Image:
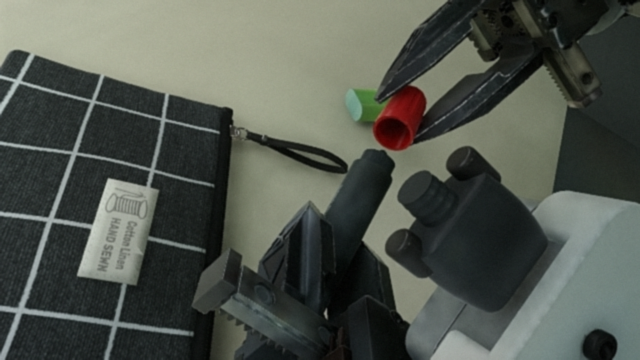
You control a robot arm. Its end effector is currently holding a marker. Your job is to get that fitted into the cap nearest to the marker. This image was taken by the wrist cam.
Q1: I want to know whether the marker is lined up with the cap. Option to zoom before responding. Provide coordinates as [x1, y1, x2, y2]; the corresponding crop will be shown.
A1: [300, 90, 480, 270]
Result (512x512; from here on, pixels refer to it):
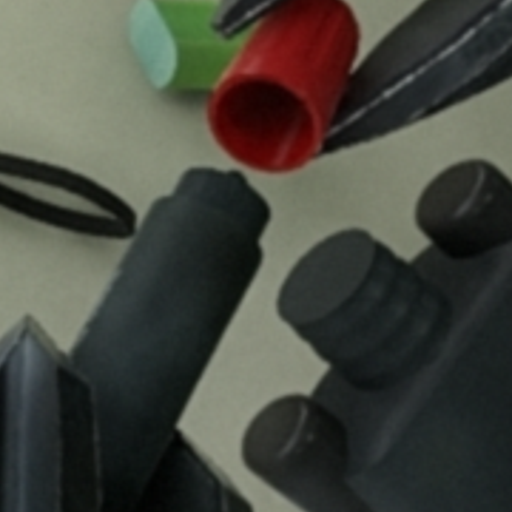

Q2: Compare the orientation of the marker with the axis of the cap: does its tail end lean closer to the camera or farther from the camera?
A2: farther

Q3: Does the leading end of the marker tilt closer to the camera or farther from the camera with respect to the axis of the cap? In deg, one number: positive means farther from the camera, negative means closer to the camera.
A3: -20.3

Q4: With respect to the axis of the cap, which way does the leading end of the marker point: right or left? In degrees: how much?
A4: right, 0.6°

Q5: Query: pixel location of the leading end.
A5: [239, 172]

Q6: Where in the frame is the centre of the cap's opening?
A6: [264, 123]

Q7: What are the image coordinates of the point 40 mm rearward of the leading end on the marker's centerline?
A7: [123, 387]

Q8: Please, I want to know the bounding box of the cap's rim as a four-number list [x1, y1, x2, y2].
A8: [214, 80, 314, 166]

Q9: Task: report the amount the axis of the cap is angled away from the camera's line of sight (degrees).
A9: 37.8°

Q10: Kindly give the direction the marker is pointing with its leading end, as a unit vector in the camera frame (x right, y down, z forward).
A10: [0.47, -0.79, 0.39]

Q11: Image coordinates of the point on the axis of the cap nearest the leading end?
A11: [240, 169]

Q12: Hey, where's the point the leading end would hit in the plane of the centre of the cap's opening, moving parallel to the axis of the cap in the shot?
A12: [262, 127]
